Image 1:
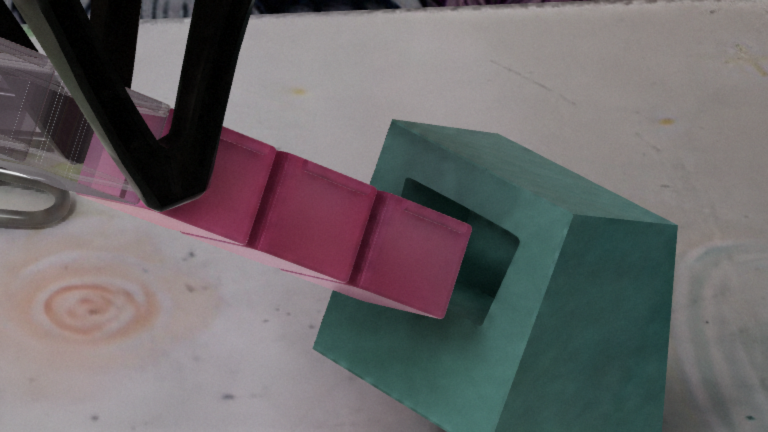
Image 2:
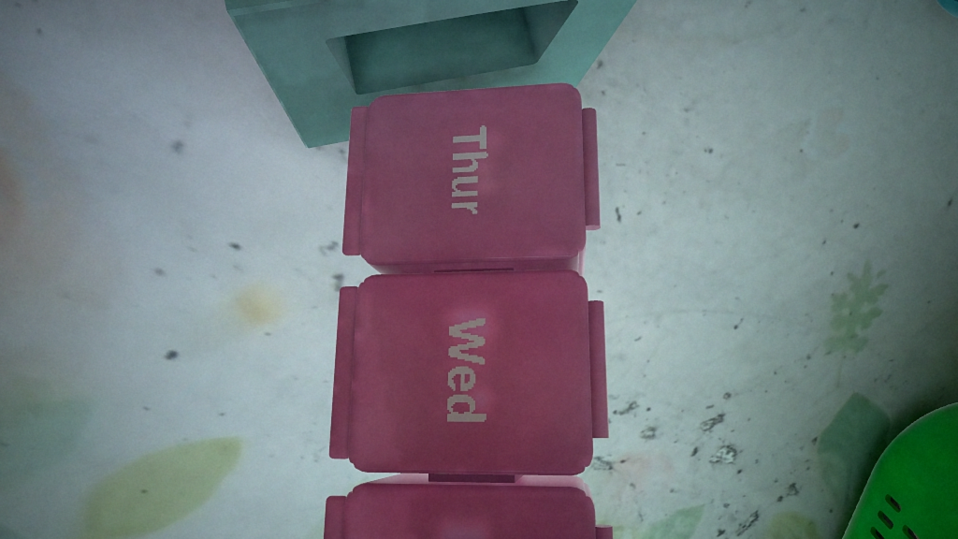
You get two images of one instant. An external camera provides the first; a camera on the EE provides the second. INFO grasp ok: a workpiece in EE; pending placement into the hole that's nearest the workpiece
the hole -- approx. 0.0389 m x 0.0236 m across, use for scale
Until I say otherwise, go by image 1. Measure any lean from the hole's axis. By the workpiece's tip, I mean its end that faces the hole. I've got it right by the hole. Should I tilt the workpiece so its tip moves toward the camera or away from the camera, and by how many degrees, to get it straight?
Tip away from the camera, 10°
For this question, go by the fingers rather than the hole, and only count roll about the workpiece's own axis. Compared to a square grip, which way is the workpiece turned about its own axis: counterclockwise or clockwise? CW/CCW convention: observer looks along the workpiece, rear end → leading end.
counterclockwise
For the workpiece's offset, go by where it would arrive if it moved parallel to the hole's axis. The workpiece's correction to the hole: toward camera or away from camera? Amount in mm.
Away from camera, 1.9 mm.
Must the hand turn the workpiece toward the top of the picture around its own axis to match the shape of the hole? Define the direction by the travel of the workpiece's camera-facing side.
no
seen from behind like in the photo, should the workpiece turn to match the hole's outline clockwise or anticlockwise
clockwise
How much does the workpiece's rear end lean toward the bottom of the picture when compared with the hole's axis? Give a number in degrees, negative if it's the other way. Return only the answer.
-13
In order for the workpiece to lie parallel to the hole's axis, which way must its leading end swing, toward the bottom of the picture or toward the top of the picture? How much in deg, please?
up, 13°
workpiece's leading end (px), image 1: (419, 264)
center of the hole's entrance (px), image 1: (446, 252)
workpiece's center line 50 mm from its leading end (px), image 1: (253, 200)
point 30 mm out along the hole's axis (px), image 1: (361, 244)
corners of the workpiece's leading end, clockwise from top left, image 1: (392, 211), (477, 226), (447, 321), (363, 301)
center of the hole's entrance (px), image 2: (450, 52)
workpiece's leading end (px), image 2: (481, 121)
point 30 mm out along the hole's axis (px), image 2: (490, 227)
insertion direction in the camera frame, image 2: [-0.22, -0.97, 0.06]
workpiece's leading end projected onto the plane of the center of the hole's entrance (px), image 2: (466, 56)
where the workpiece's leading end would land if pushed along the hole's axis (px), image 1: (451, 267)
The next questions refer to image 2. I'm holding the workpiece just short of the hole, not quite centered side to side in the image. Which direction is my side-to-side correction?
Leftward.
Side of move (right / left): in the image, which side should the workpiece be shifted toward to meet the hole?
Left
